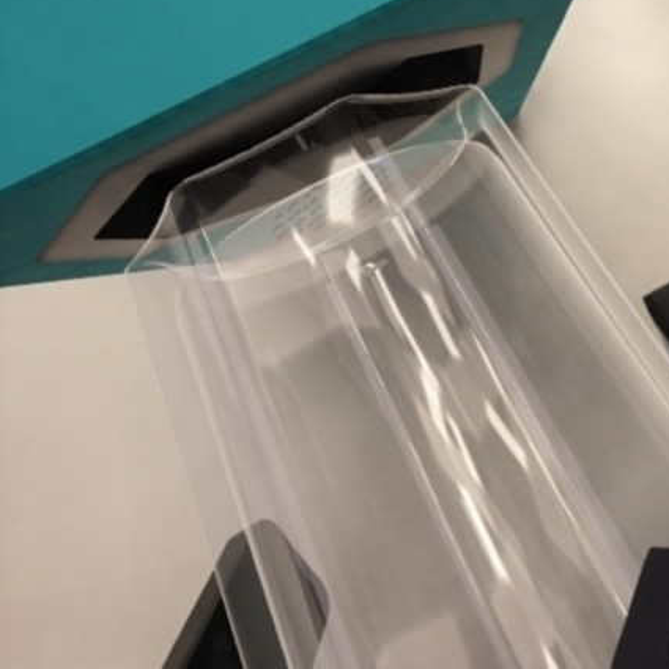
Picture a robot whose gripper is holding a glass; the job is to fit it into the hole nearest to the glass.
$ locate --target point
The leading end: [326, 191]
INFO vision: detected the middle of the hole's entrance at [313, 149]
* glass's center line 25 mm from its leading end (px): [387, 311]
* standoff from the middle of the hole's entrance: 7.9 mm
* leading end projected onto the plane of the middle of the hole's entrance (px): [307, 153]
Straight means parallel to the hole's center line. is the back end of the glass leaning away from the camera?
no
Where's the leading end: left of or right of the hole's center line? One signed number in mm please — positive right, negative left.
-1.3
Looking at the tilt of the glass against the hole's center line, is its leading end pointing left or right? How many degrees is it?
0°
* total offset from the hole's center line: 1.7 mm
